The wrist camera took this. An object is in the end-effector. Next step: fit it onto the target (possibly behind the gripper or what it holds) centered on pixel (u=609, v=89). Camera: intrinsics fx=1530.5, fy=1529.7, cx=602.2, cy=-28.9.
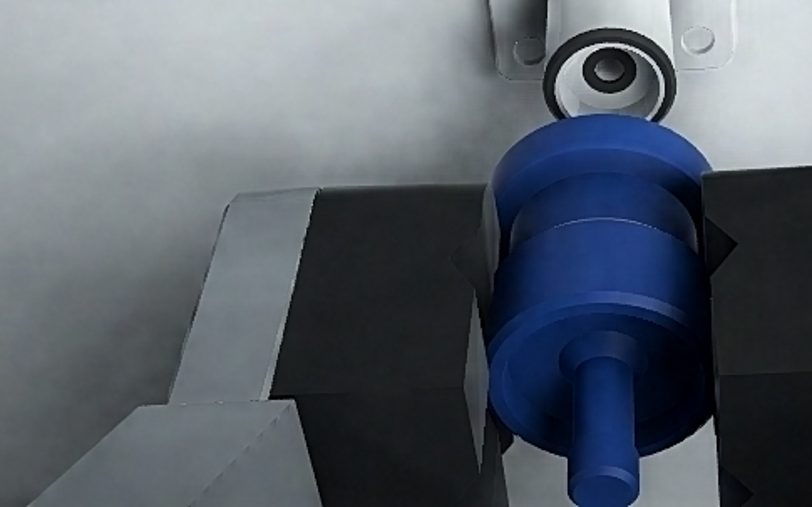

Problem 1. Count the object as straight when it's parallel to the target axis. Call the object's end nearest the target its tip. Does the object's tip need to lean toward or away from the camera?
It needs to lean away from the camera.
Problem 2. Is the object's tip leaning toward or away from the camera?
It's leaning toward the camera.
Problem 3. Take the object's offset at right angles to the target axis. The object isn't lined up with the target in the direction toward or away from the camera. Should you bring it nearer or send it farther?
Nearer
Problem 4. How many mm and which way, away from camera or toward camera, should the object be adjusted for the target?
6 mm toward the camera.
